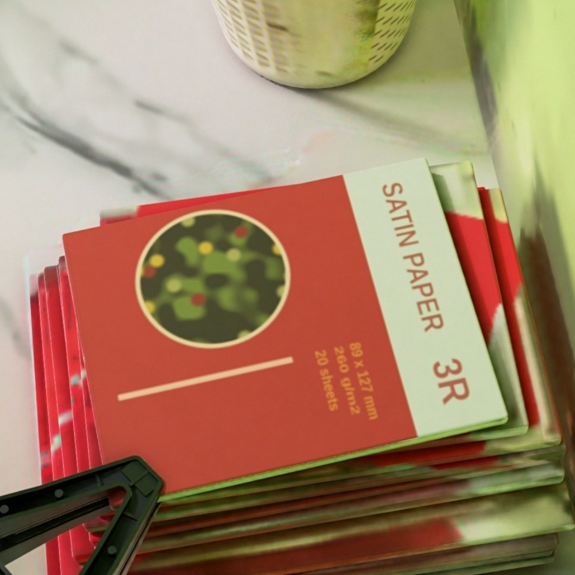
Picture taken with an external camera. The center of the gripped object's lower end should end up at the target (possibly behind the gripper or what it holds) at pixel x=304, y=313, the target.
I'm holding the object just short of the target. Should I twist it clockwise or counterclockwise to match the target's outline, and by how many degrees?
Clockwise, 6 degrees.
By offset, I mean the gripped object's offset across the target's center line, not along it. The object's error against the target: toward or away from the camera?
Toward
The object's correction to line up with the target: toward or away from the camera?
Away
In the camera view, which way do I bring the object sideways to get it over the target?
To the right
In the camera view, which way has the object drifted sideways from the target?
To the left
